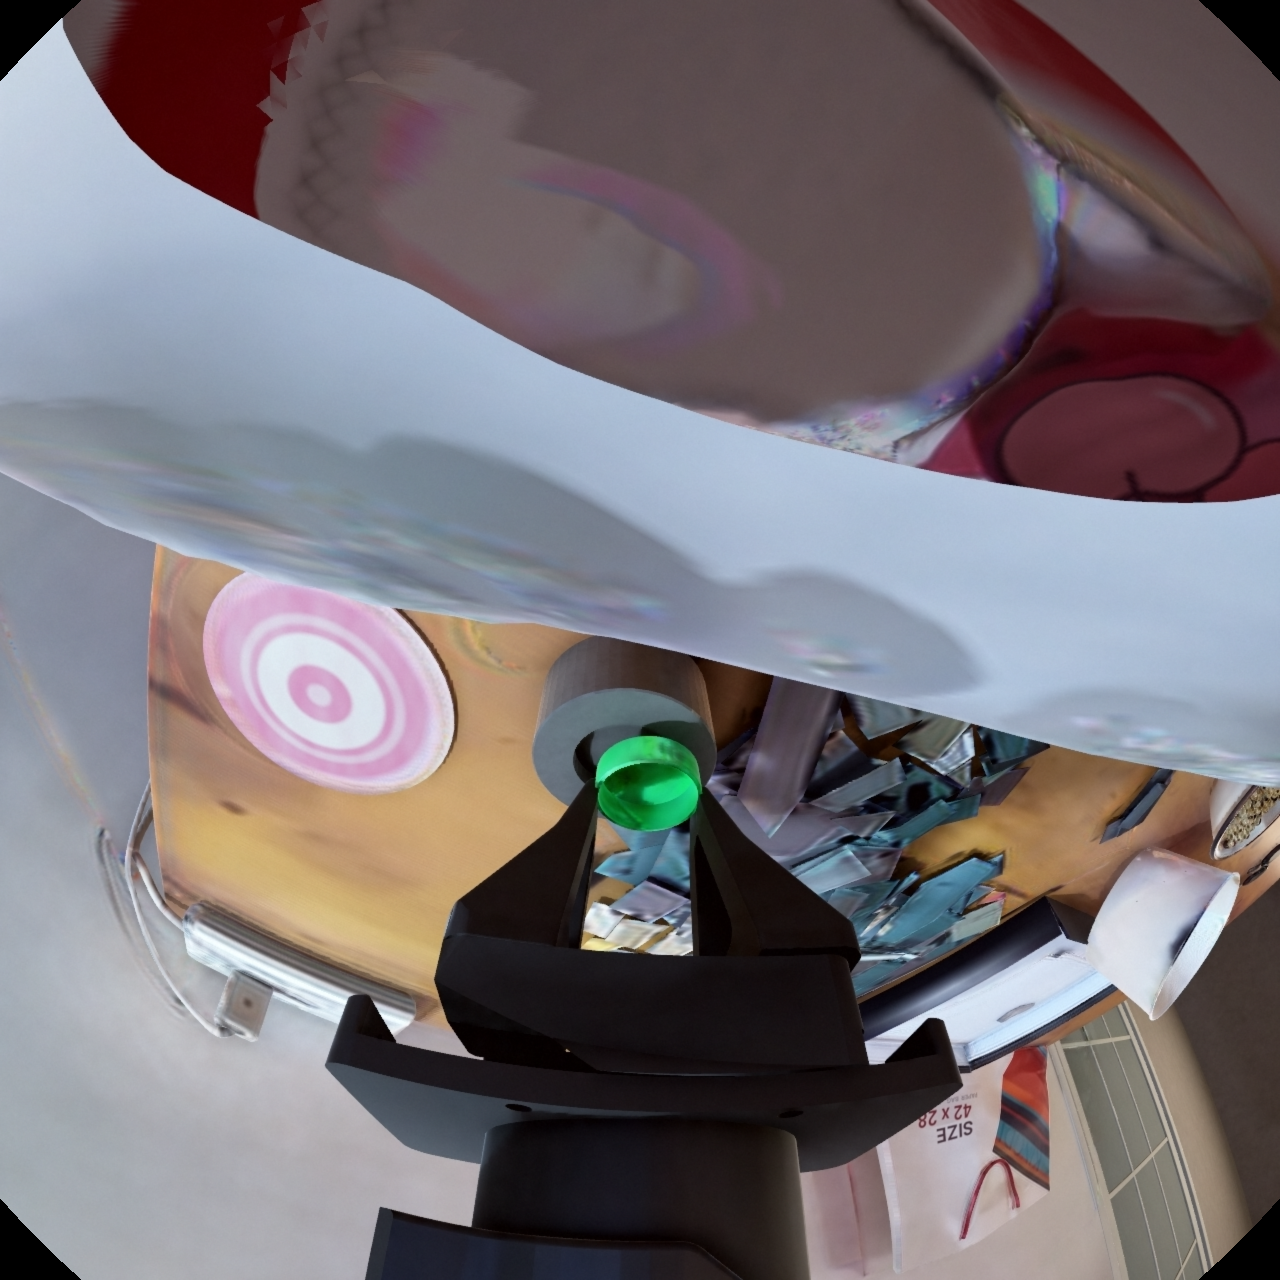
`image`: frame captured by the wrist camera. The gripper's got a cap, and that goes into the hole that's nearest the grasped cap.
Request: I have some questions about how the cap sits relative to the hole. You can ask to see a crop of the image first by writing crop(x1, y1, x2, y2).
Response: crop(510, 610, 790, 890)
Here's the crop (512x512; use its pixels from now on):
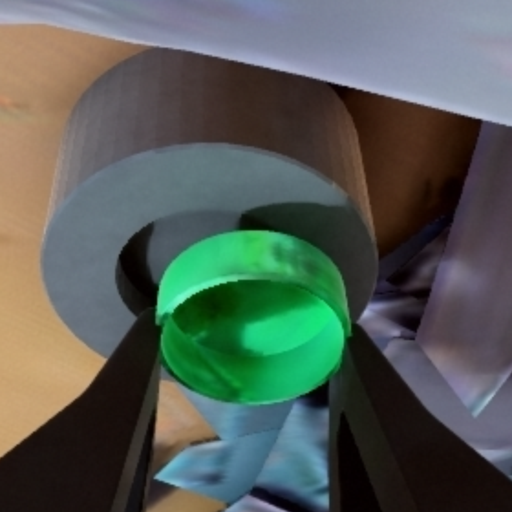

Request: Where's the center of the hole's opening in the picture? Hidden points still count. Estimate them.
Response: [209, 279]

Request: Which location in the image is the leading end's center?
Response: [251, 294]

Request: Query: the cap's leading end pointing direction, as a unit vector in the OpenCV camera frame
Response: [0.00, -0.53, 0.85]

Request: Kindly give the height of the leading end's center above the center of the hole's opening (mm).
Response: 6.8

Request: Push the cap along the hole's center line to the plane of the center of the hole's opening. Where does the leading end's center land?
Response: [250, 264]

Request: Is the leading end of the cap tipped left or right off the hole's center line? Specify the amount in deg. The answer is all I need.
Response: 1° right

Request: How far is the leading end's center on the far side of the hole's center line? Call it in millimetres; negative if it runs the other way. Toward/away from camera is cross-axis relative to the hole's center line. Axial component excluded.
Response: -3.3

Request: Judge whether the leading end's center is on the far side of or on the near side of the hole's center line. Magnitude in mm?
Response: 3.3 mm to the near side

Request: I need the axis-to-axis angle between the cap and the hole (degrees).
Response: 1
